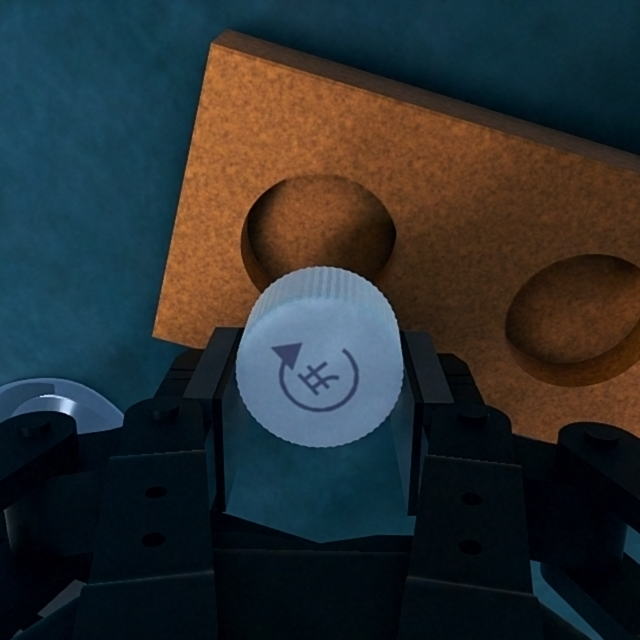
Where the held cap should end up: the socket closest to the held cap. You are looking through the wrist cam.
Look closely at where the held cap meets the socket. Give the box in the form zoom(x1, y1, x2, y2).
zoom(140, 70, 480, 410)
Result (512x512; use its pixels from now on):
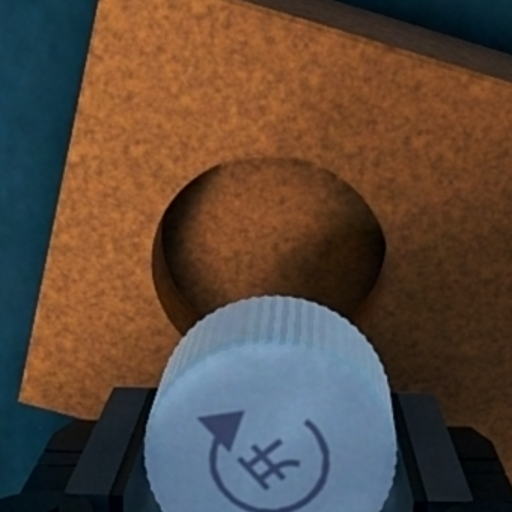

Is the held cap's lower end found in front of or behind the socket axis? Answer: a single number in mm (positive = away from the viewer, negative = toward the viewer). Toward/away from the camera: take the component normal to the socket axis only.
9

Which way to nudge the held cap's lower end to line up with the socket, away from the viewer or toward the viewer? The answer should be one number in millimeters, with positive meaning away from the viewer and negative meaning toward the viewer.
-9
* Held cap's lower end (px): (274, 405)
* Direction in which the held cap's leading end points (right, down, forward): [0.04, -0.35, 0.94]
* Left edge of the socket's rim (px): (151, 256)
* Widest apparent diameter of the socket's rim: 237 px
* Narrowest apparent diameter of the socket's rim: 217 px

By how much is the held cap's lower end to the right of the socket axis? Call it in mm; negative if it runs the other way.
3

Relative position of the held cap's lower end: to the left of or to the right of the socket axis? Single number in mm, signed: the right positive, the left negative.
3

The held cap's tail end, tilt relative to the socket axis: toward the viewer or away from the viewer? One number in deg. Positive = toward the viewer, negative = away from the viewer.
9
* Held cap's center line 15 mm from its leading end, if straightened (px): (268, 465)
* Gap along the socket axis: 24 mm
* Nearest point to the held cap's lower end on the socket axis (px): (259, 342)
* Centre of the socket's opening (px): (269, 269)
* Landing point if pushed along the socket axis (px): (282, 327)
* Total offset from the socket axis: 10 mm
